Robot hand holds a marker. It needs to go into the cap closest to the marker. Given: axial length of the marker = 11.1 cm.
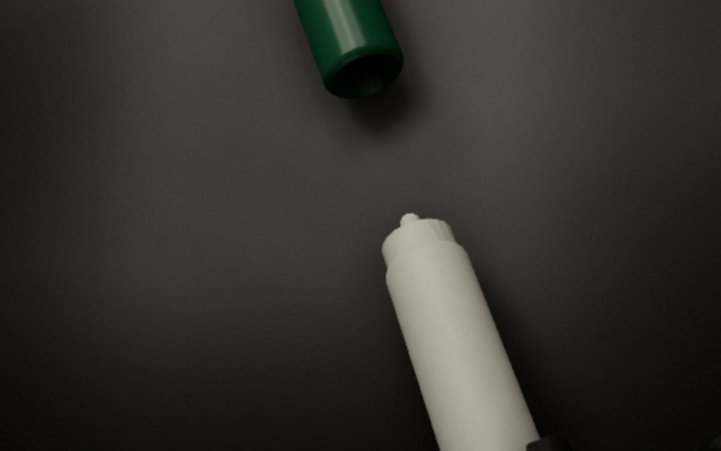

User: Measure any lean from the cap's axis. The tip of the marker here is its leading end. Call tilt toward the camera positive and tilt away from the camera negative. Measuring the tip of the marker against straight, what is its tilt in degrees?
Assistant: -12°

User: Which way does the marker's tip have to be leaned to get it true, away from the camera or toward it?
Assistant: Toward

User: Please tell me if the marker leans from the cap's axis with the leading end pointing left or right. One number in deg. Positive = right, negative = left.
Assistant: 1

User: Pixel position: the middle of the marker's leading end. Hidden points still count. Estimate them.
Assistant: [407, 215]

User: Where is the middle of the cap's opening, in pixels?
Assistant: [365, 76]

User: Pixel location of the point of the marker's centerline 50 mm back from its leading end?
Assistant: [487, 438]

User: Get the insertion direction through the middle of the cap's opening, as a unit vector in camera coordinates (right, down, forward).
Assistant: [-0.32, -0.85, 0.42]

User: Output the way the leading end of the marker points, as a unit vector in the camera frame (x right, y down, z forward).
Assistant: [-0.26, -0.76, 0.60]

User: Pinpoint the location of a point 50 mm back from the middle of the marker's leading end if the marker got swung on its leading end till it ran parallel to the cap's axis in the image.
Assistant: [497, 450]

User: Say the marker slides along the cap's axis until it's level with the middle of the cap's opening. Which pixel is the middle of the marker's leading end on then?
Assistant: [355, 79]
